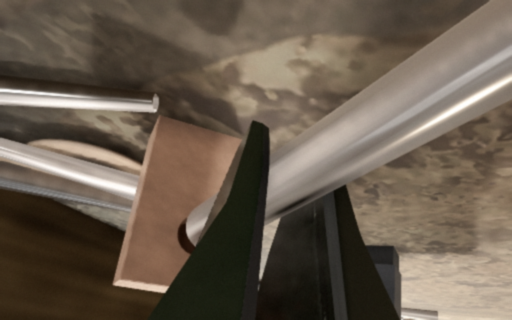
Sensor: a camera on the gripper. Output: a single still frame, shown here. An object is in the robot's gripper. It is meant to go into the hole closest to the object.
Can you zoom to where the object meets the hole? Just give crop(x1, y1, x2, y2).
crop(110, 170, 230, 290)
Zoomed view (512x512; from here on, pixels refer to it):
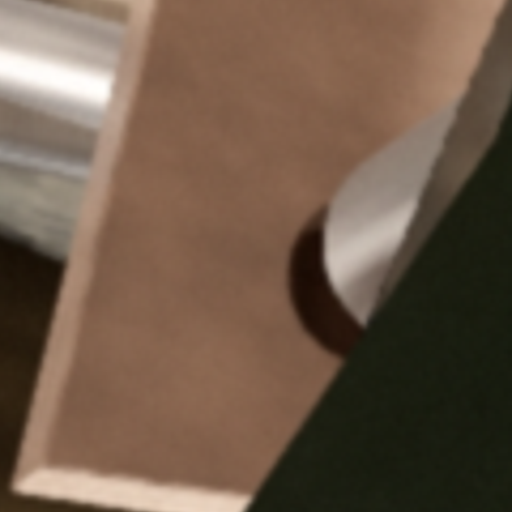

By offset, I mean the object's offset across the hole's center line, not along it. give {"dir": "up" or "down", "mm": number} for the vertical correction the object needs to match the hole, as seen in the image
{"dir": "up", "mm": 3}

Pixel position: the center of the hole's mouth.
(375, 276)

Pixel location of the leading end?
(423, 244)

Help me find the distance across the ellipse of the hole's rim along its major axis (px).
177

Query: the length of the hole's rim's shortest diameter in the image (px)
169

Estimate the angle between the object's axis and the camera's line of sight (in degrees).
16

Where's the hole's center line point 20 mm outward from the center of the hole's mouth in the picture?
(423, 244)

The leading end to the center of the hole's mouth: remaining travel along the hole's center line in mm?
35 mm

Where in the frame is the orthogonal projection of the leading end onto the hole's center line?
(466, 215)

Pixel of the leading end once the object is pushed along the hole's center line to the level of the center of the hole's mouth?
(337, 301)
